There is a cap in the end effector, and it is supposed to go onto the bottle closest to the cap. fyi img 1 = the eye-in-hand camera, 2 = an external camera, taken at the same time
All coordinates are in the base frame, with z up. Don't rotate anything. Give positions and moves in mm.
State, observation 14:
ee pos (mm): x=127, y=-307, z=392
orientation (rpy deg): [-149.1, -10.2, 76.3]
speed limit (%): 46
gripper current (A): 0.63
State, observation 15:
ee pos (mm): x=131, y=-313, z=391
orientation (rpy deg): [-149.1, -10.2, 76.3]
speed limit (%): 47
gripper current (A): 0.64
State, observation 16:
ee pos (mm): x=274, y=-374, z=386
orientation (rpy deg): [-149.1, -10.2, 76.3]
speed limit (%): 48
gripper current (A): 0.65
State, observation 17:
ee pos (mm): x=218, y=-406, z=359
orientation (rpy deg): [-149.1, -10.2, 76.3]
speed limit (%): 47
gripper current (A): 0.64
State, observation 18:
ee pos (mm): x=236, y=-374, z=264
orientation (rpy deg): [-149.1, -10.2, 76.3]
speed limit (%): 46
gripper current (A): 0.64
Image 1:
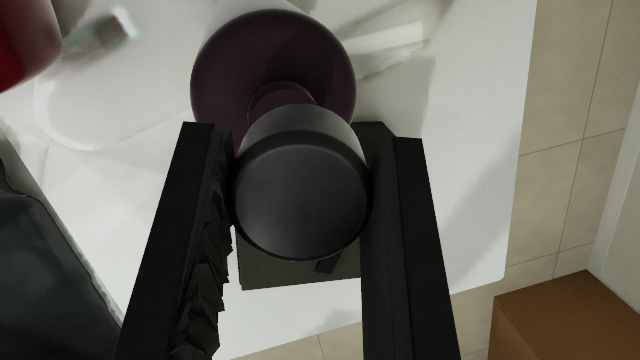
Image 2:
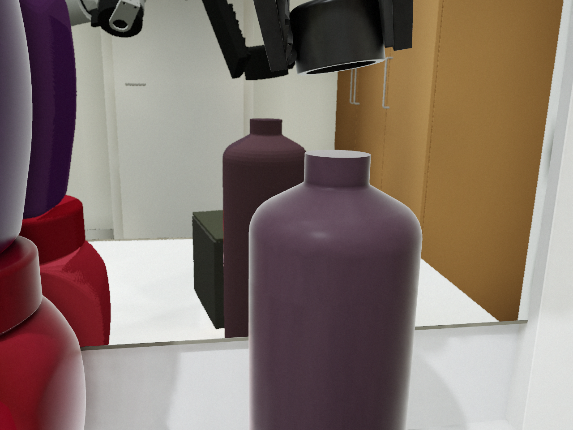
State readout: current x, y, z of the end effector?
x=236, y=-374, z=264
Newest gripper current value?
0.64 A
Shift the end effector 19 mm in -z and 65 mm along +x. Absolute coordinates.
x=301, y=-374, z=245
